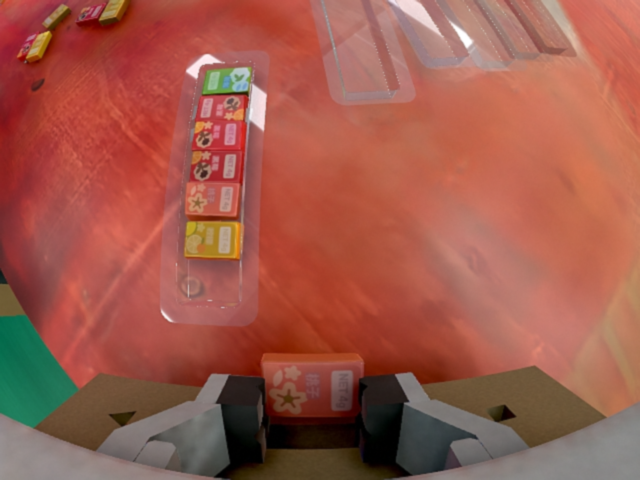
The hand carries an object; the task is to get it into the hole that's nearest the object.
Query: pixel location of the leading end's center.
(312, 415)
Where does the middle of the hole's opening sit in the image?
(311, 436)
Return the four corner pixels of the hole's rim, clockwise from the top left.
(259, 423), (363, 422), (369, 446), (254, 448)
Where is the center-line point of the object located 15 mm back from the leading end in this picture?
(311, 366)
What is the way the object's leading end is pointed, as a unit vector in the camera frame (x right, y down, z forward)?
[0.00, 1.00, 0.00]
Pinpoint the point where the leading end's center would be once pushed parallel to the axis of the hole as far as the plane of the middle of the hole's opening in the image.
(312, 436)
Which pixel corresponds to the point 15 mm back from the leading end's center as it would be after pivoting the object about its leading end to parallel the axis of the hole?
(311, 368)
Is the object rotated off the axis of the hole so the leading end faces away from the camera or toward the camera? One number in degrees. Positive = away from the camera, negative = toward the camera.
-5
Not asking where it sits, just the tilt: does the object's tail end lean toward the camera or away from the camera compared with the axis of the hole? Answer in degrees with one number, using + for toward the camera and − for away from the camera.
-5
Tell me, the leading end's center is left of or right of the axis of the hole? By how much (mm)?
right, 0.2 mm
